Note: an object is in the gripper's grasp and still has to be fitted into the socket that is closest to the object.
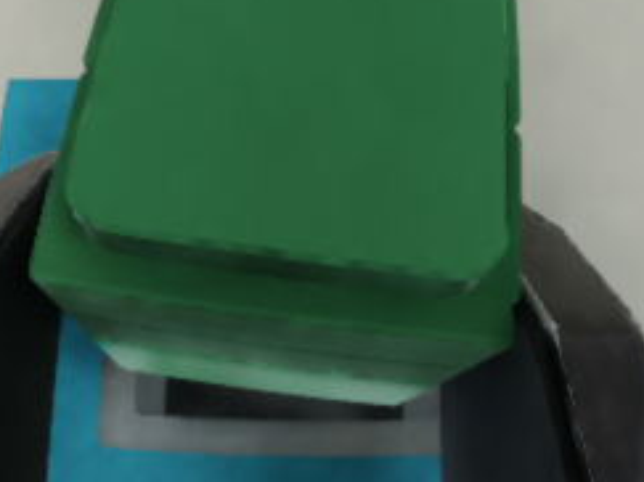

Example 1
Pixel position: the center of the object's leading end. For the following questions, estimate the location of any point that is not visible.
[277, 255]

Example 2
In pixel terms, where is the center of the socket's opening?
[289, 273]

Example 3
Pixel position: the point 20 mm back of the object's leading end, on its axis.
[286, 192]

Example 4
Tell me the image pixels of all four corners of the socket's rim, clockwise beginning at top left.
[153, 135], [428, 141], [439, 419], [133, 414]

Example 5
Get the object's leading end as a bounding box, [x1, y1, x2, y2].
[118, 117, 418, 406]

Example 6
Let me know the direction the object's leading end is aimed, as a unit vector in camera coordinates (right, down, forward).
[-0.06, 0.42, 0.91]

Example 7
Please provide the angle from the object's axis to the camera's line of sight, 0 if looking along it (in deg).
17

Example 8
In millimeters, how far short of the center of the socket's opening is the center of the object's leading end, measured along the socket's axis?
Can't tell exactly when looking along the axis: about 4 to 15 mm. A look from the side would settle it.

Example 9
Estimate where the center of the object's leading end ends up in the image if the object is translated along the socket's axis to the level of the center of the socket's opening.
[277, 272]

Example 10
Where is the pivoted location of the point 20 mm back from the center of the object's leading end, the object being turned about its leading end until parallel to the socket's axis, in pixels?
[278, 200]

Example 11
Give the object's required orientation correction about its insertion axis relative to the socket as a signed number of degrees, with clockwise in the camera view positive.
-6°

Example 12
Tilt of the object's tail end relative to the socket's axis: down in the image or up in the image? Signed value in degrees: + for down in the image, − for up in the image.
-2

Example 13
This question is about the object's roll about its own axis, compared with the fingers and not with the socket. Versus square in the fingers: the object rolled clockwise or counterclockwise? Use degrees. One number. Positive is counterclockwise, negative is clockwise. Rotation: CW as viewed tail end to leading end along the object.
-6
